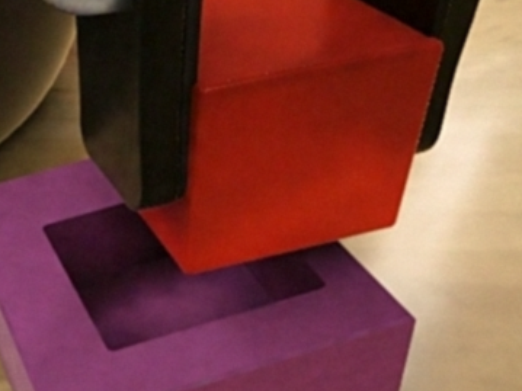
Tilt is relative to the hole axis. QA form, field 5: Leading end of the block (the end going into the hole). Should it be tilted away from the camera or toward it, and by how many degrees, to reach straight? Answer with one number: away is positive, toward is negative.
2.7°
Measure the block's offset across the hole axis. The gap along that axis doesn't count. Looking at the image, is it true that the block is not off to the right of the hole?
No
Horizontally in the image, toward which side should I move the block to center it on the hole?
The left.
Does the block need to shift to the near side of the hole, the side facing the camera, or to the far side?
near
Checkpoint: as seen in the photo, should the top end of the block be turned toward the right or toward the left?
left
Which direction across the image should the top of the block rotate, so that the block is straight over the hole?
Left
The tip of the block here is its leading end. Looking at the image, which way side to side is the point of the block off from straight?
Left
